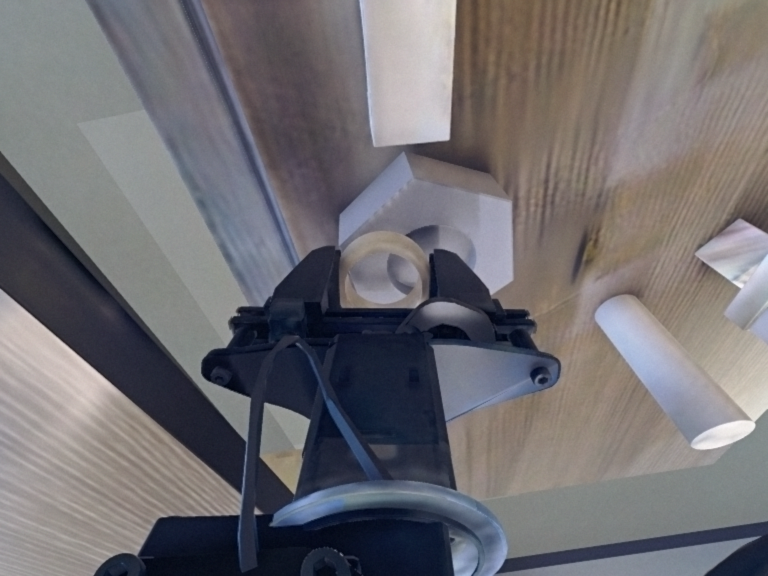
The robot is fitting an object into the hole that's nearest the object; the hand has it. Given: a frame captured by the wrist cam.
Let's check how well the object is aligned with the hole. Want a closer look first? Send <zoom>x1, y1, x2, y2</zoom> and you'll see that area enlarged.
<zoom>270, 110, 570, 410</zoom>
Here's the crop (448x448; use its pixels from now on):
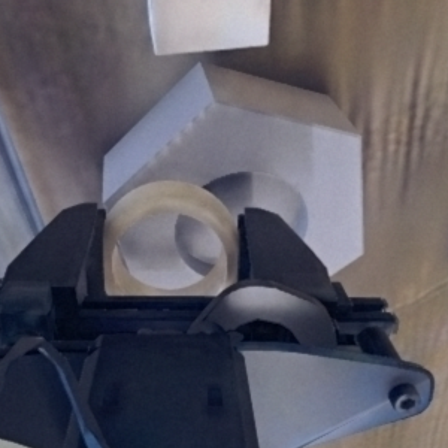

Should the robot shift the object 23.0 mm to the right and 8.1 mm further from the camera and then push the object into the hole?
No. Tilt the object's back end 12° further from the camera, pivoting on its leading end. Then make that move, and slide it straight in.

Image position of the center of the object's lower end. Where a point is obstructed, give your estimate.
(169, 243)

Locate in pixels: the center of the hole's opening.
(241, 231)

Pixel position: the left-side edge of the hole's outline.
(175, 246)

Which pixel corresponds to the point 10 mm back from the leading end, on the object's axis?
(169, 258)

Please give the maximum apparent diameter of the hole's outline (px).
136

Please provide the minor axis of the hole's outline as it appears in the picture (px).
107

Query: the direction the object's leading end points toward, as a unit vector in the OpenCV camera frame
[0.00, -0.47, 0.88]

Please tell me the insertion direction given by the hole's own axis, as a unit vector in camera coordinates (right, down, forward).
[-0.08, -0.63, 0.77]

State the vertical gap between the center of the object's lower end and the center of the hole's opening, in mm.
8.4

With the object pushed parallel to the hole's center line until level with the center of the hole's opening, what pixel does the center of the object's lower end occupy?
(167, 227)
